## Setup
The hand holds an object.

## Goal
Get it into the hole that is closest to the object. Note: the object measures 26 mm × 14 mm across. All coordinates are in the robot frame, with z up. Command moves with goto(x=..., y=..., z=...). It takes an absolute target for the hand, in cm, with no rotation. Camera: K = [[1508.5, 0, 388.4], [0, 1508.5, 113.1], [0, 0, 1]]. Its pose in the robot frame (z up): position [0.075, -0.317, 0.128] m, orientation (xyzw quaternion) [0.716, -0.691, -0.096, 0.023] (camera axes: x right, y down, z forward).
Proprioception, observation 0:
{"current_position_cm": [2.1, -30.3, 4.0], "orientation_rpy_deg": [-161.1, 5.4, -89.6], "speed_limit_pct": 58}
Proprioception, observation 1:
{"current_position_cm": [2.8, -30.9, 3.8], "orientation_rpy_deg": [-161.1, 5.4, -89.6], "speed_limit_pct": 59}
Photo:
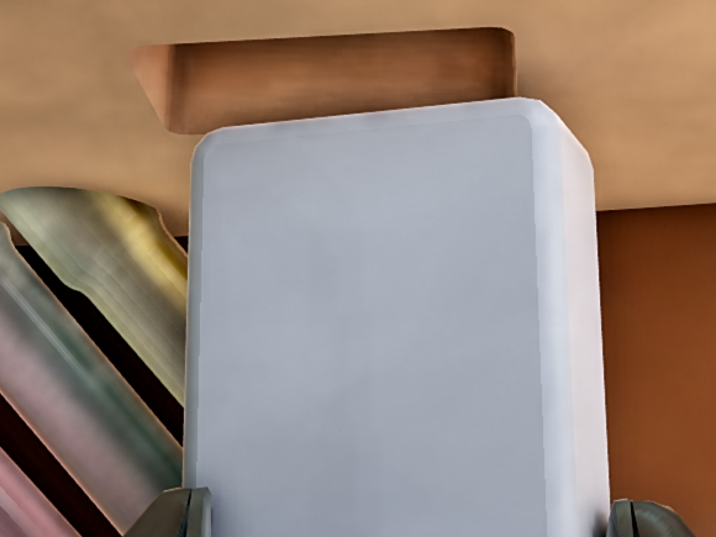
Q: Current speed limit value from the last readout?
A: 59%
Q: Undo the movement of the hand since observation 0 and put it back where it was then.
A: goto(x=2.1, y=-30.3, z=4.0)
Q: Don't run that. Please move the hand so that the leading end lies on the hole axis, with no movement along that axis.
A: goto(x=2.8, y=-30.4, z=3.9)
